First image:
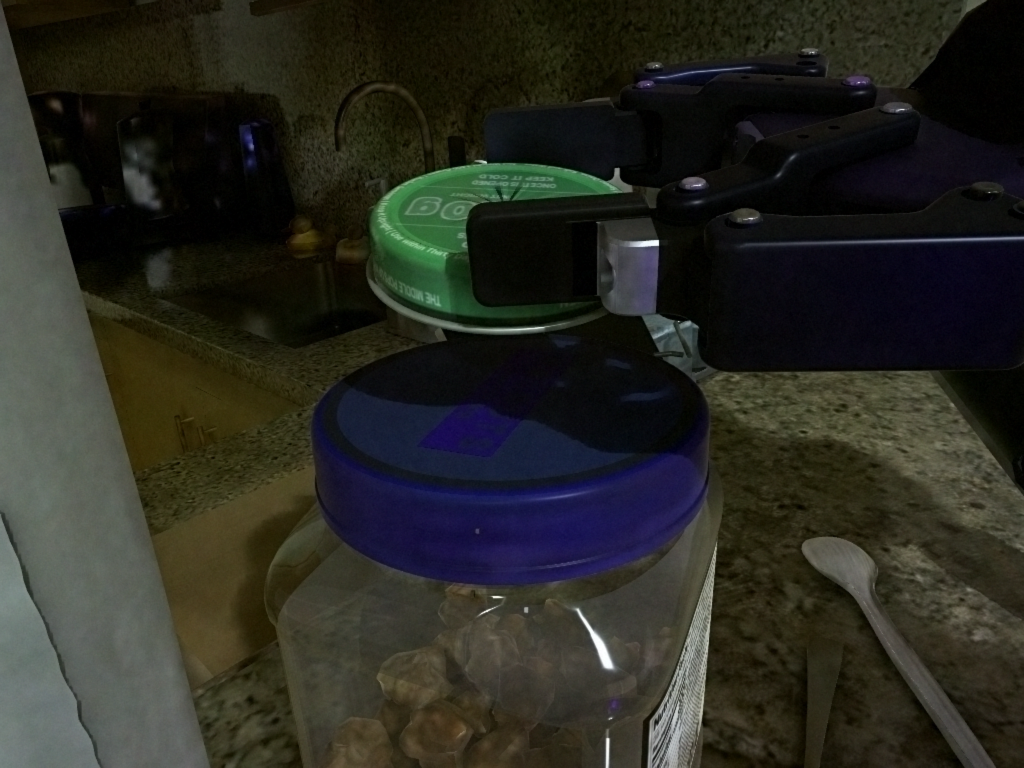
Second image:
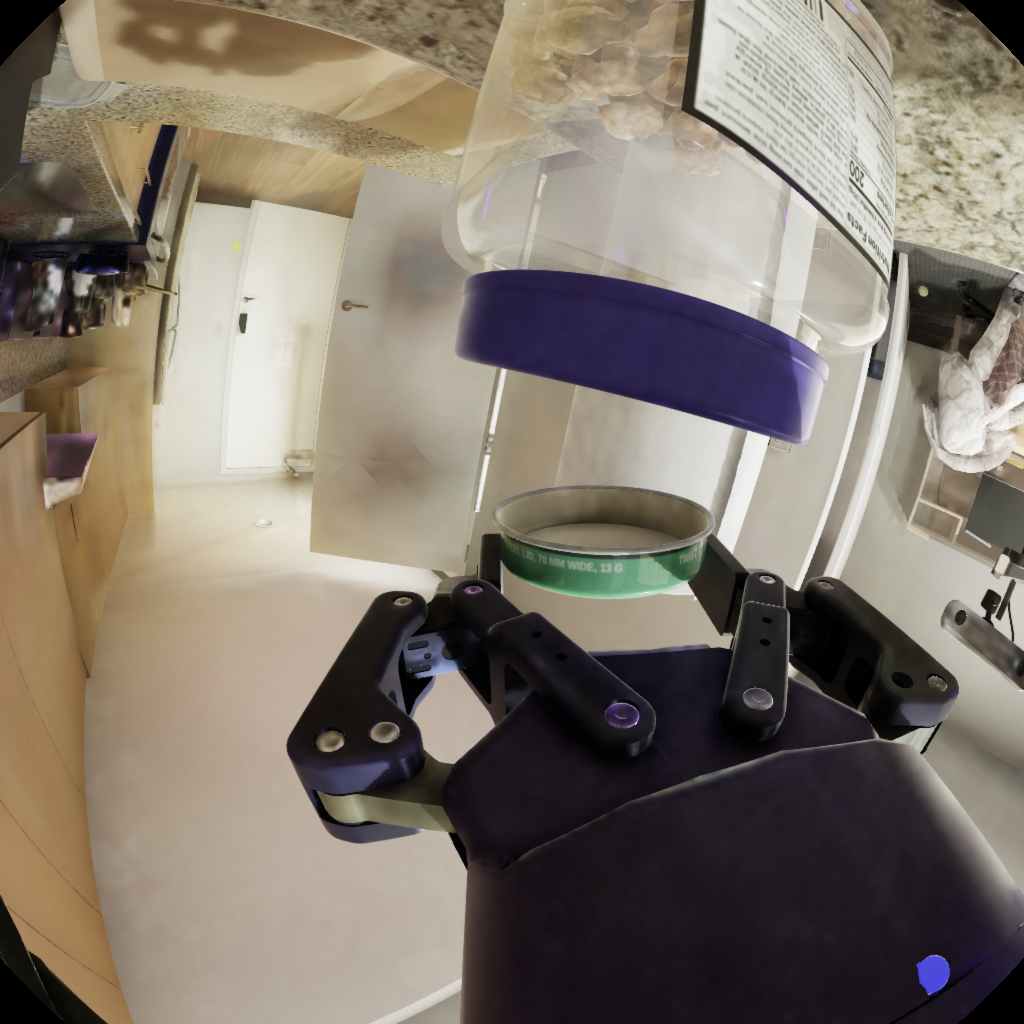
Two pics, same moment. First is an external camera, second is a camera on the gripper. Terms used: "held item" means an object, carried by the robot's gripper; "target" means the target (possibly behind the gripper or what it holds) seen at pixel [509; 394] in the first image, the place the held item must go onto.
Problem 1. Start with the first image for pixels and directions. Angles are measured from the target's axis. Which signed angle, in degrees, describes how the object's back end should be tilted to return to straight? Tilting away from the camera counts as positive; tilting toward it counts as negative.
+13°

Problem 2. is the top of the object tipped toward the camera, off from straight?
yes

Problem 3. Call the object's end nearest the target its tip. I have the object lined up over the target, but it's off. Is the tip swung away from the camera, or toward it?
Away from the camera.
